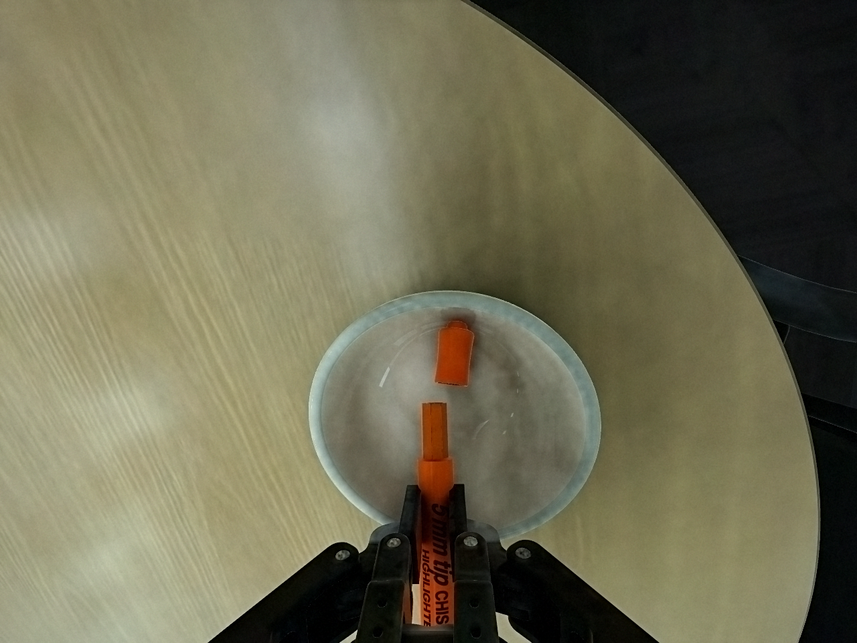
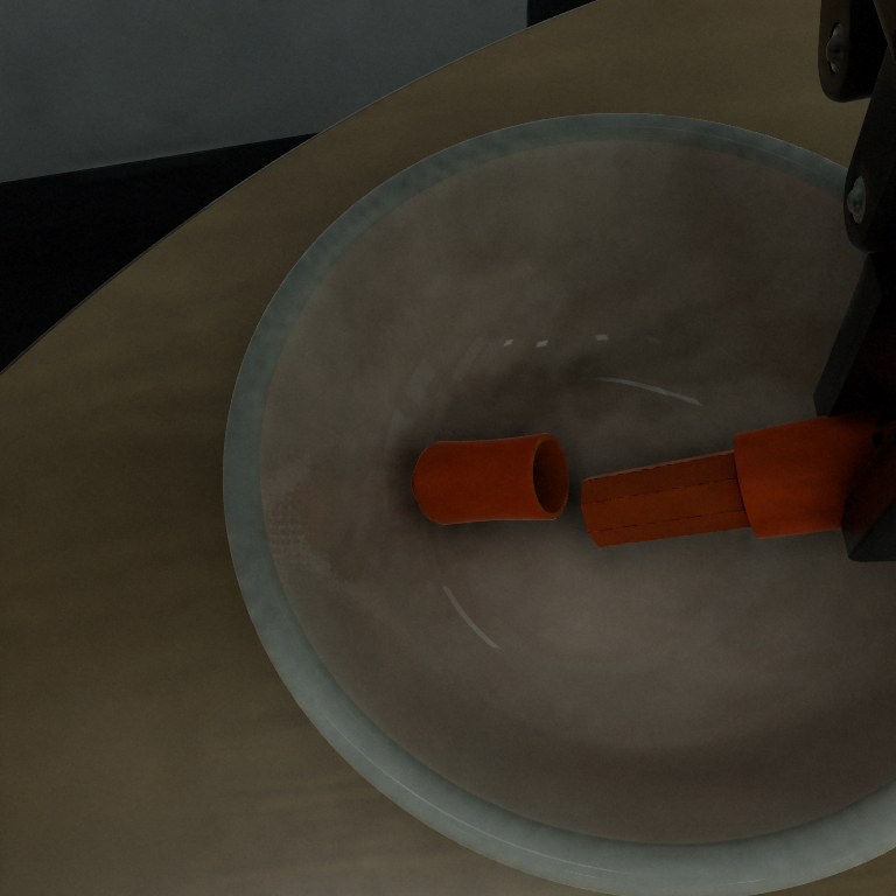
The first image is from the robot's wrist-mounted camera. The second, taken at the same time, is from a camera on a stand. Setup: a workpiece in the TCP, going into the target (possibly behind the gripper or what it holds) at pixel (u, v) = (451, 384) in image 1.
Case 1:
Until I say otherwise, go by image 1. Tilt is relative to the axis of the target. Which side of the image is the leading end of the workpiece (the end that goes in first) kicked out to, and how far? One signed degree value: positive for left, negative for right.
8°
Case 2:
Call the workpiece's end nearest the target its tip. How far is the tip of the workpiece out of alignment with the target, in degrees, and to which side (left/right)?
8 degrees, left
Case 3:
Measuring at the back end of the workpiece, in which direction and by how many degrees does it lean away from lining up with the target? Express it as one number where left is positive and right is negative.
-8°
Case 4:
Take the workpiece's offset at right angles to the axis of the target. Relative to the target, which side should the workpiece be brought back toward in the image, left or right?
Right
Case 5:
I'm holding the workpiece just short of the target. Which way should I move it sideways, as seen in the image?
Right.
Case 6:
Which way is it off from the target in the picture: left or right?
Left
